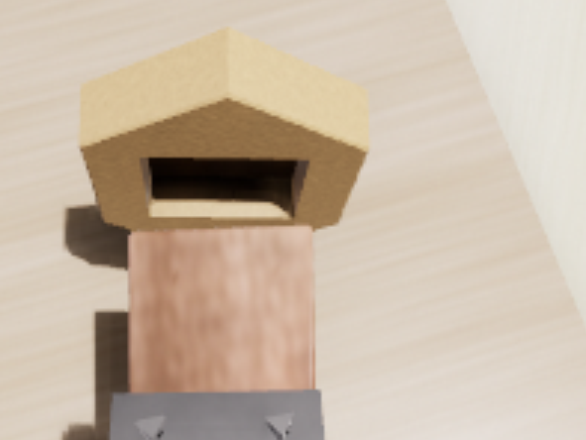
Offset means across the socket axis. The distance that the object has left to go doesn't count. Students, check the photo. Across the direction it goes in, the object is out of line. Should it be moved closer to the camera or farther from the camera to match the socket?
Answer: Farther
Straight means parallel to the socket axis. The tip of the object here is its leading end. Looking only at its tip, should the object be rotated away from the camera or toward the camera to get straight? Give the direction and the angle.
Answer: Away from the camera, 9°
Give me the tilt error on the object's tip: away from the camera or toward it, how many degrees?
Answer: Toward the camera, 9°
